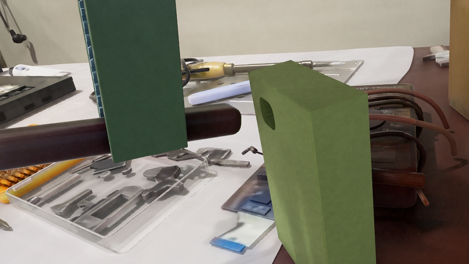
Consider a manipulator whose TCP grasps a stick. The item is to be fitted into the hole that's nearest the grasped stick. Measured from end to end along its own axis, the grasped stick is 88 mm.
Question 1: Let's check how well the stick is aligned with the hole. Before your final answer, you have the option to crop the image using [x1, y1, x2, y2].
[140, 30, 290, 180]
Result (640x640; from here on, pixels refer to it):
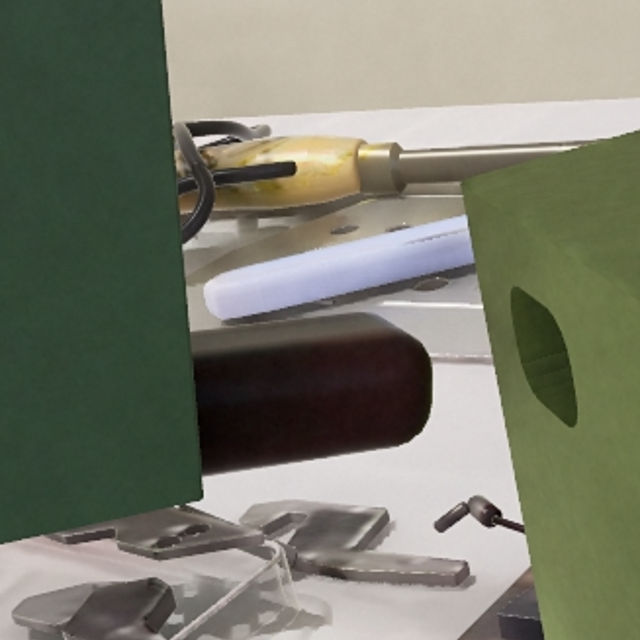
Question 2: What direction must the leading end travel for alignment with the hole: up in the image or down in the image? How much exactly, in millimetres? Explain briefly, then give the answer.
Leading end at (414, 373), hole at (542, 356)
Gap along the axis ≈ 11.7 mm
Pushed straight in, it lands at (534, 336)
Its miss has a component of 21.6 px up in the image
Scale that way ≈ 11.03 px/mm
Offset = 21.6 / 11.03 = 2.0 mm
Final answer: down, 2.0 mm
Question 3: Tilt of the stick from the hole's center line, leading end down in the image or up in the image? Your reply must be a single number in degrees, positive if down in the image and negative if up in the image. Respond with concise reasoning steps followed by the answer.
Leading end at (414, 373)
10 mm back along its center line: (309, 387)
If it were straight, that would be at (308, 405)
The difference has a component of 16.7 px up in the image
At about 11.43 px/mm, that's 16.7 / 11.43 = 1.5 mm
Its tail end leans asin(1.5 / 10) = 9° that way, so its leading end points down in the image
Final answer: 9
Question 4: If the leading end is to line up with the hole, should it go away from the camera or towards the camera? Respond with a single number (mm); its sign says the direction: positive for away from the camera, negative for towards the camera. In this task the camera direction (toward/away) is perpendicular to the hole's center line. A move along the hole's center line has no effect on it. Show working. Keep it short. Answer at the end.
Leading end at (414, 373), hole at (542, 356)
Gap along the axis ≈ 11.7 mm
Pushed straight in, it lands at (534, 336)
Its miss has a component of 2.1 px away from the camera
Scale that way ≈ 3.24 px/mm
Offset = 2.1 / 3.24 = 0.6 mm
Final answer: -0.6
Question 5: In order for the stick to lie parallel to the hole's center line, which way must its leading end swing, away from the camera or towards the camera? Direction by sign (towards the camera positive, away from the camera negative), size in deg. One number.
12
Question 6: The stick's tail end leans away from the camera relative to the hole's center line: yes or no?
no
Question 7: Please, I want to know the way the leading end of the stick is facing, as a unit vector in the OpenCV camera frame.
[0.91, -0.14, 0.40]
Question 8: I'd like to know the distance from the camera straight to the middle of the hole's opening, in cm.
14.9 cm
